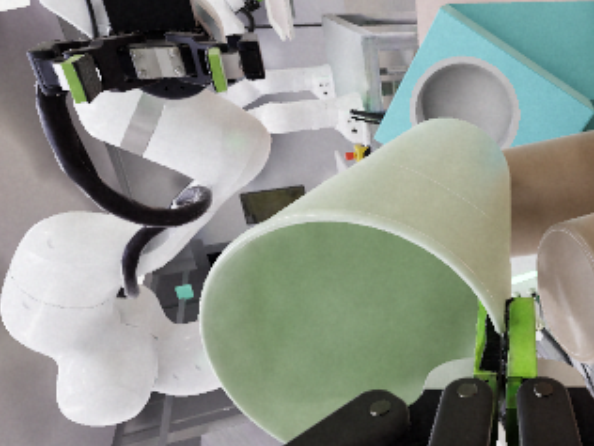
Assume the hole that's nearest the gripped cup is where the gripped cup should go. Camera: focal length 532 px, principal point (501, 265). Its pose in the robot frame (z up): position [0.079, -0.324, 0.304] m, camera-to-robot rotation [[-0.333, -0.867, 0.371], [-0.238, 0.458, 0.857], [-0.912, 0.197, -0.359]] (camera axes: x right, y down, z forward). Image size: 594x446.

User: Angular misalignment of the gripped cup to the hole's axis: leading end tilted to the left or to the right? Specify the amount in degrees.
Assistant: 3 degrees right
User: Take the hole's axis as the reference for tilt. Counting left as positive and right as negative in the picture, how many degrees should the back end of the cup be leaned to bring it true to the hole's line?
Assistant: -3°
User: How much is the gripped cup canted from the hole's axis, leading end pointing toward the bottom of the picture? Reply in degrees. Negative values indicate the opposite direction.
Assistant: +2
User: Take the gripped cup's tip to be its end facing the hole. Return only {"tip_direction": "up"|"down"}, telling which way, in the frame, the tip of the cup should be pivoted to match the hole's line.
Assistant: {"tip_direction": "up"}
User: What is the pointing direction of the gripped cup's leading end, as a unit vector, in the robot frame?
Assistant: [0.70, 0.52, -0.48]
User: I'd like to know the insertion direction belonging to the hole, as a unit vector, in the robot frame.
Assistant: [0.74, 0.52, -0.43]
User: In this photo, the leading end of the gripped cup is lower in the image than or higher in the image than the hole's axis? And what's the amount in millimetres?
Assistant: 6 mm lower
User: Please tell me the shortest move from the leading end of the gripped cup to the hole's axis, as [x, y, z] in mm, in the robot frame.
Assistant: [4.3, -4.7, 1.7]
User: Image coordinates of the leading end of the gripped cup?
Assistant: (449, 178)
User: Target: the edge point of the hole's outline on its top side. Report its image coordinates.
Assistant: (462, 62)
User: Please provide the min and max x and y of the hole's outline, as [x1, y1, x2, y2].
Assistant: [415, 62, 513, 162]
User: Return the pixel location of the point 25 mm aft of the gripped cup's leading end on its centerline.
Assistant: (441, 194)
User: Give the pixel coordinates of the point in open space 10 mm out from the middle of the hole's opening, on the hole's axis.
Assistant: (463, 118)
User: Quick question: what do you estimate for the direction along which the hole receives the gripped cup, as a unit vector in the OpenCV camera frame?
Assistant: [0.03, -0.49, 0.87]
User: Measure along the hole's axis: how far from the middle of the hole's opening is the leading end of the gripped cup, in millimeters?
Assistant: Unclear from nearly end-on: roughly 105 to 146 mm. A side view would help.
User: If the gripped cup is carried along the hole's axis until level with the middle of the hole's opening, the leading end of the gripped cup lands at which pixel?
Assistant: (467, 123)
